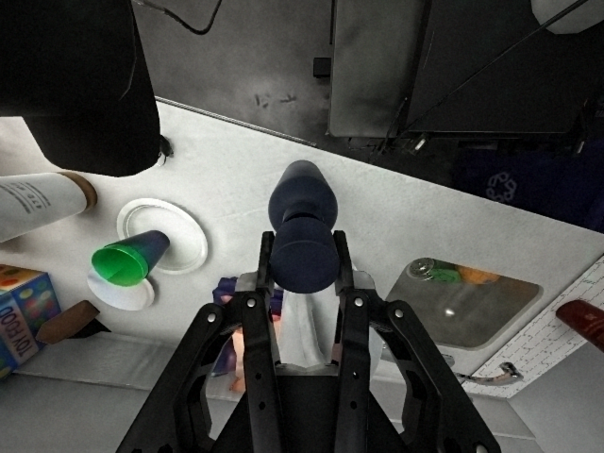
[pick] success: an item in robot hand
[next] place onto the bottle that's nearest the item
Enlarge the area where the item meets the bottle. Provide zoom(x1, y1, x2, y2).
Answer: zoom(260, 170, 380, 290)
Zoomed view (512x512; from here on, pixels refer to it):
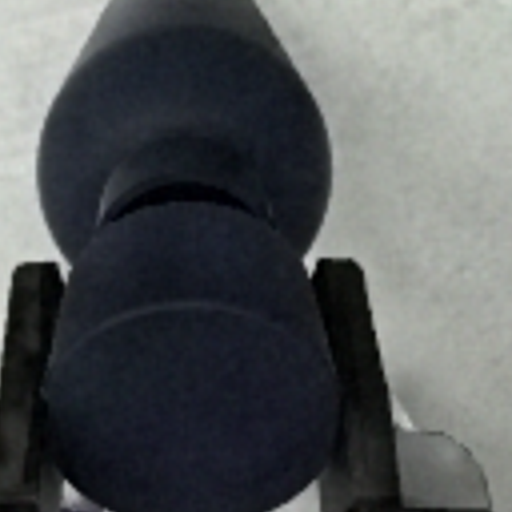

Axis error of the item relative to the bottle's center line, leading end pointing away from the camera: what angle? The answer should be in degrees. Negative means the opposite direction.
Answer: -5

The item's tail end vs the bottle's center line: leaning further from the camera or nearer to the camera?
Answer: Further

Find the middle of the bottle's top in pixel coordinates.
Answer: (185, 262)

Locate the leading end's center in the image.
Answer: (188, 310)

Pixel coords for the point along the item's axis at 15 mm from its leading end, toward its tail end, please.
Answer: (189, 367)

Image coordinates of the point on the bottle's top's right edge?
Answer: (282, 260)

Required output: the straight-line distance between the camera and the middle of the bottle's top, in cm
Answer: 14.9 cm

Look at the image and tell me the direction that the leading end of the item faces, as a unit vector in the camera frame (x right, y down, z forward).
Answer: [0.00, -0.50, 0.87]

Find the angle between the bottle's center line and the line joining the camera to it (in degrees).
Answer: 26°

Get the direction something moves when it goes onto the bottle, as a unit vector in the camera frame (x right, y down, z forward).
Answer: [0.00, -0.42, 0.91]

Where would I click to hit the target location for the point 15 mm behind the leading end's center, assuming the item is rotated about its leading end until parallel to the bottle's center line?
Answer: (189, 360)
